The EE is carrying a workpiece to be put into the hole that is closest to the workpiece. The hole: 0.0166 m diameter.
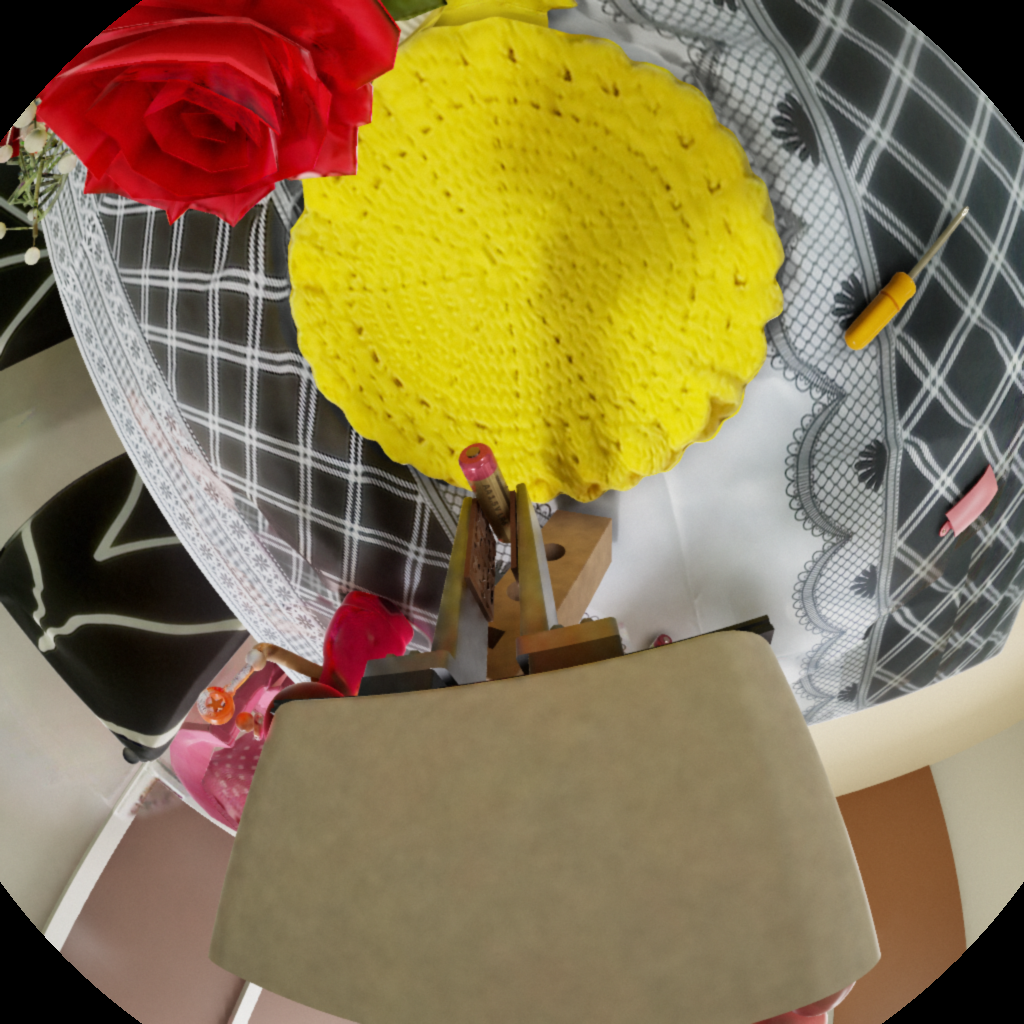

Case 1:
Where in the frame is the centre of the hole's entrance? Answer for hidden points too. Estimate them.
[522, 590]
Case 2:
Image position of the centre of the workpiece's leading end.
[511, 532]
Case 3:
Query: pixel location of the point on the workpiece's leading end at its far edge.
[508, 521]
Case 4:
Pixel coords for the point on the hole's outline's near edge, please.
[524, 601]
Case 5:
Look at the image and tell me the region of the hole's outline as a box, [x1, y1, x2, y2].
[506, 579, 539, 601]
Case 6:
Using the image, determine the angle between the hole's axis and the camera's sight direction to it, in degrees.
50°
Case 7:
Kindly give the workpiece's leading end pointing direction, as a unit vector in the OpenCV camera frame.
[0.29, 0.64, 0.71]
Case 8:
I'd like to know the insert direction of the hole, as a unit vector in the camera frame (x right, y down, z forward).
[0.12, 0.86, 0.50]
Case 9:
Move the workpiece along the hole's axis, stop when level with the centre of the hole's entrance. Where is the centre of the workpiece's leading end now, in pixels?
[519, 591]
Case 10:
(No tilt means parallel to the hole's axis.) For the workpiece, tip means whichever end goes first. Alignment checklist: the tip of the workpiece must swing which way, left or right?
left
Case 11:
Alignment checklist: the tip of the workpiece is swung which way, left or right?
right
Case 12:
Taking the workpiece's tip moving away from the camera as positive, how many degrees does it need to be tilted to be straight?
-17°
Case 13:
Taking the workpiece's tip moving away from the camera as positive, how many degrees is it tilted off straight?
17°
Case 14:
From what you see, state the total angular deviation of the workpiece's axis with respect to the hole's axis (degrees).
20°
